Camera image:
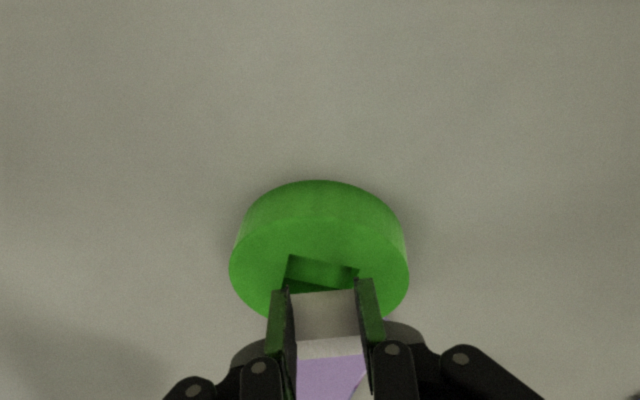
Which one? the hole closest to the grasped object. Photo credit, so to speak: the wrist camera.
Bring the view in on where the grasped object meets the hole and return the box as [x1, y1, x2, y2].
[210, 200, 410, 400]
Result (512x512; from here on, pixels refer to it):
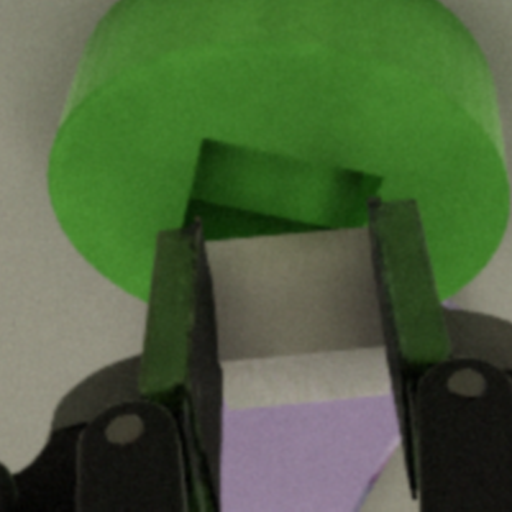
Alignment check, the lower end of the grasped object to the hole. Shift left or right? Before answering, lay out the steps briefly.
Leading end at [292, 265], hole at [276, 212]
Gap along the axis ≈ 13.3 mm
Pushed straight in, it lands at [296, 206]
Its miss has a component of 19.9 px right
Scale that way ≈ 5.2 px/mm
Offset = 19.9 / 5.2 = 3.8 mm
Final answer: Left
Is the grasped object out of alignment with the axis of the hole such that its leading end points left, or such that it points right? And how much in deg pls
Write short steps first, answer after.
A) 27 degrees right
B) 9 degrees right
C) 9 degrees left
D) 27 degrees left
Leading end at [292, 265]
20 mm back along its center line: [303, 378]
If it were straight, that would be at [286, 367]
The difference has a component of 18.8 px right
At about 5.98 px/mm, that's 18.8 / 5.98 = 3.1 mm
Its rear end leans asin(3.1 / 20) = 9° that way, so its leading end points left
Final answer: C
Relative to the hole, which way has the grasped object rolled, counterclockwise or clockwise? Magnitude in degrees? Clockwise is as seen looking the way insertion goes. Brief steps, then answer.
Across its leading end, its midline runs from [210, 272] to [374, 257]
Matched to the hole, that would run from [211, 263] to [370, 266]
So it's rolled about 16° counterclockwise
Final answer: Counterclockwise, 16 degrees
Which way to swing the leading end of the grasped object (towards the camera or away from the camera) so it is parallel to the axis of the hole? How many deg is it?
Away, 13 degrees
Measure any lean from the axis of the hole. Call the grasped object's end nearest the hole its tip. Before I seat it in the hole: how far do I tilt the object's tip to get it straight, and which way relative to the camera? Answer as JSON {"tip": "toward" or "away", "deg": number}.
{"tip": "away", "deg": 13}
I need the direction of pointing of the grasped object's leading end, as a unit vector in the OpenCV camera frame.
[-0.09, -0.79, 0.60]
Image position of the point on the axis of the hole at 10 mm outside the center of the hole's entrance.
[272, 256]
